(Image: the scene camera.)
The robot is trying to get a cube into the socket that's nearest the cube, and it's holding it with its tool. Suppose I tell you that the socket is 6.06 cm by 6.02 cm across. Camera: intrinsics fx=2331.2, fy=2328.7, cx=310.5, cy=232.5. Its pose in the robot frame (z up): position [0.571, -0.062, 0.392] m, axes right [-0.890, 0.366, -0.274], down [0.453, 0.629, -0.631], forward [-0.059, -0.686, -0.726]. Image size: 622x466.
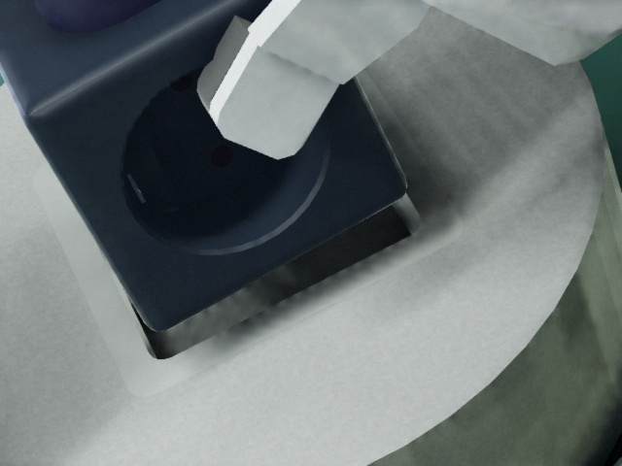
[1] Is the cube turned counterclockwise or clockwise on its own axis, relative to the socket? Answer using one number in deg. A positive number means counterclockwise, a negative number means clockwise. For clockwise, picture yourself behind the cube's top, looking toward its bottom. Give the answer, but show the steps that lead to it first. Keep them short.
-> Across its bottom, its midline runs from [128, 271] to [365, 138]
Matched to the socket, that would run from [127, 270] to [365, 138]
So it's rolled about 1° counterclockwise
Answer: 1
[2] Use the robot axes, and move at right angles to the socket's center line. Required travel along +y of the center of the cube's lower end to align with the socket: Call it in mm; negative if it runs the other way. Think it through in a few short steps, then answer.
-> Move right ≈ -1.0 mm, along [-1.00, 0.05, 0.00]
Move to the far side ≈ 9.3 mm, along [-0.05, -1.00, 0.00]
y: -1.0 × 0.05 + 9.3 × -1.0 = -9.4 mm
Answer: -9.4
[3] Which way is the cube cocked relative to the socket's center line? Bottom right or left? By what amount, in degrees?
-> Right, 3 degrees
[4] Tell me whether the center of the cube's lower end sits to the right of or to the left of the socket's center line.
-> Right
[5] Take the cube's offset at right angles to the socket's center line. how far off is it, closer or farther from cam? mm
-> closer, 9.3 mm
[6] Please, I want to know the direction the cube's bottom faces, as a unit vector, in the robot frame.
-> [-0.05, 0.22, -0.98]
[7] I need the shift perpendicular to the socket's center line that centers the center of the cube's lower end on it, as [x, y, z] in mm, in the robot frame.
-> [0.5, -9.3, 0.0]
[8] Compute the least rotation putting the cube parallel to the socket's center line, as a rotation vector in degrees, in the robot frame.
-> [-12, -3, 0]
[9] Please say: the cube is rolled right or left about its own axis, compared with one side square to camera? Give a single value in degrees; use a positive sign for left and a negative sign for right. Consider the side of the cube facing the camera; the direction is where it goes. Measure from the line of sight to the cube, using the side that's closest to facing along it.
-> -1
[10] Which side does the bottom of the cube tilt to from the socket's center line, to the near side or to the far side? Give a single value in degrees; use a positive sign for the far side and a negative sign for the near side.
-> -12
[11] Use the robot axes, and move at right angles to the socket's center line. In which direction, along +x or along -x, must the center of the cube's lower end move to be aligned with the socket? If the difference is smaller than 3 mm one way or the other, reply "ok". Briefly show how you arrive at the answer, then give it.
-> Move right ≈ -1.0 mm, along [-1.00, 0.05, 0.00]
Move to the far side ≈ 9.3 mm, along [-0.05, -1.00, 0.00]
x: -1.0 × -1.0 + 9.3 × -0.05 = 0.5 mm
Answer: ok
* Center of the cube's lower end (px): [246, 204]
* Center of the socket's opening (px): [239, 200]
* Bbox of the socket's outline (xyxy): [64, 50, 428, 365]
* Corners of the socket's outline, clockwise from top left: [64, 177], [316, 50], [428, 226], [154, 365]
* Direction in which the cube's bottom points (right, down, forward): [0.39, 0.73, 0.56]
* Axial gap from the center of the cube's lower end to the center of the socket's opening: 7.5 mm
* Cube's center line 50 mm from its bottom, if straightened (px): [167, 31]
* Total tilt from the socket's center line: 13 degrees
